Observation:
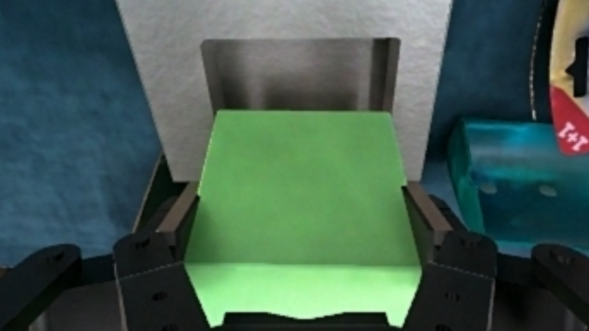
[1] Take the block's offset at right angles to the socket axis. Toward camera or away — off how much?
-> 26.7 mm away from the camera.

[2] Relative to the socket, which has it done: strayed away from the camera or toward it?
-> away

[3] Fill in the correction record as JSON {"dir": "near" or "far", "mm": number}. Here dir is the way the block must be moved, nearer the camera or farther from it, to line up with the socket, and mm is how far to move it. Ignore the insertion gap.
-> {"dir": "near", "mm": 26.7}

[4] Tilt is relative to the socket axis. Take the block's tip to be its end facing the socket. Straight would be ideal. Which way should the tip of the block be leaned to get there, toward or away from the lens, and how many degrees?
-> Away from the lens, 2°

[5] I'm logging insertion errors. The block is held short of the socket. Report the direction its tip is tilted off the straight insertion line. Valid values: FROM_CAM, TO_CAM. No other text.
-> TO_CAM

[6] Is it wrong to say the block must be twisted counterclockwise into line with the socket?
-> No

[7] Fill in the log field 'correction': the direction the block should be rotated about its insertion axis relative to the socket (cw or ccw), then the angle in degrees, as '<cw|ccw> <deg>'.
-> ccw 2

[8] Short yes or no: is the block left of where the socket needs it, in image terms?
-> No

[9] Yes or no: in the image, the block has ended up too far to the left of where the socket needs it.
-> No
